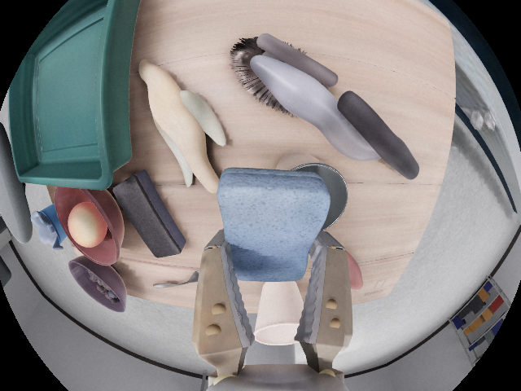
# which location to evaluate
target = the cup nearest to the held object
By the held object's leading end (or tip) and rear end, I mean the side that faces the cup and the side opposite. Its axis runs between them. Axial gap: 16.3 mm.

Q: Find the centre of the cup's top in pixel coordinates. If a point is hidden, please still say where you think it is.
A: [311, 202]
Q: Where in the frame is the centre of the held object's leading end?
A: [270, 229]
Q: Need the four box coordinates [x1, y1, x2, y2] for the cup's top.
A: [271, 162, 348, 234]
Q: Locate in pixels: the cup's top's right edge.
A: [348, 191]
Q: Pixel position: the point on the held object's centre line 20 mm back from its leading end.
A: [271, 251]
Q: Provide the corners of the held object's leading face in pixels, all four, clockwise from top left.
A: [217, 166], [327, 167], [300, 264], [236, 264]
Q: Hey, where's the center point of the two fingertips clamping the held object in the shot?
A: [270, 227]
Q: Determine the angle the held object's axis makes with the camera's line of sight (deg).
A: 51°
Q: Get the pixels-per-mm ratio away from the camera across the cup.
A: 1.1
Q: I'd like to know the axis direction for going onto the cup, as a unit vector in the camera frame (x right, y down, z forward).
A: [0.01, -0.43, 0.90]
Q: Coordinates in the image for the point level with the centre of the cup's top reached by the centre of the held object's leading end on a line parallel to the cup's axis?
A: [269, 218]
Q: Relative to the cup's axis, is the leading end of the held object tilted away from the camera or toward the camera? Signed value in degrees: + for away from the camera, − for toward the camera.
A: -14
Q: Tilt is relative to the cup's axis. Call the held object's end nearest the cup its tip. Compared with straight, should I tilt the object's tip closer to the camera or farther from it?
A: Farther from the camera.
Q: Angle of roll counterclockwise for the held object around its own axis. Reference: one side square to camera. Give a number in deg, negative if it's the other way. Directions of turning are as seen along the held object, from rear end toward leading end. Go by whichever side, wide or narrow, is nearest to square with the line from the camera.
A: -3
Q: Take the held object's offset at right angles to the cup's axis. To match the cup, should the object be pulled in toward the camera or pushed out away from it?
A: Pulled in
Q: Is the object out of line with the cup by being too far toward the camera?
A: No
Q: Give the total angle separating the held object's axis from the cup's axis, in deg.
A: 15°
